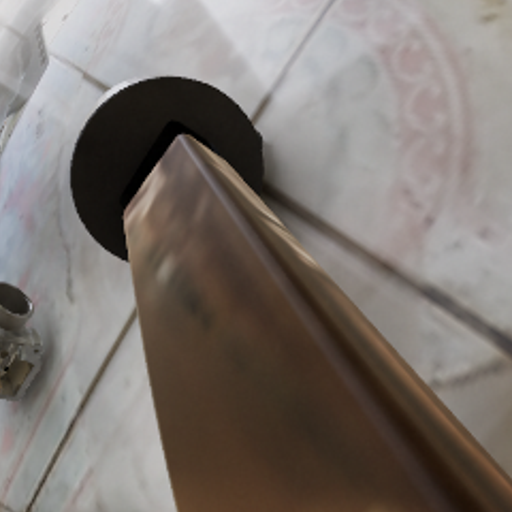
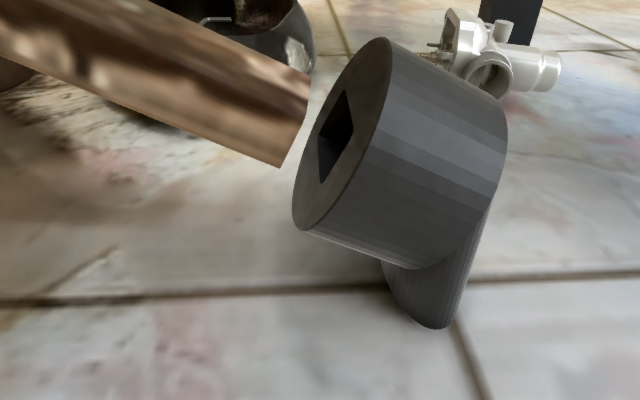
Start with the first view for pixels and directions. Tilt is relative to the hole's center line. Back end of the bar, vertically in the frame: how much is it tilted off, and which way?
4°, down
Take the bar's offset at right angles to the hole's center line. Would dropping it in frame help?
No
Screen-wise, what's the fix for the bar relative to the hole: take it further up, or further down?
Take it further up on the screen.
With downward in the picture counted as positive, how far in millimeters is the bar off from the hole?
+2.2 mm
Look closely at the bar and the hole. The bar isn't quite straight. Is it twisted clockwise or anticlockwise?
clockwise
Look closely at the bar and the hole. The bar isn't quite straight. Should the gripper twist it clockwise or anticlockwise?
anticlockwise
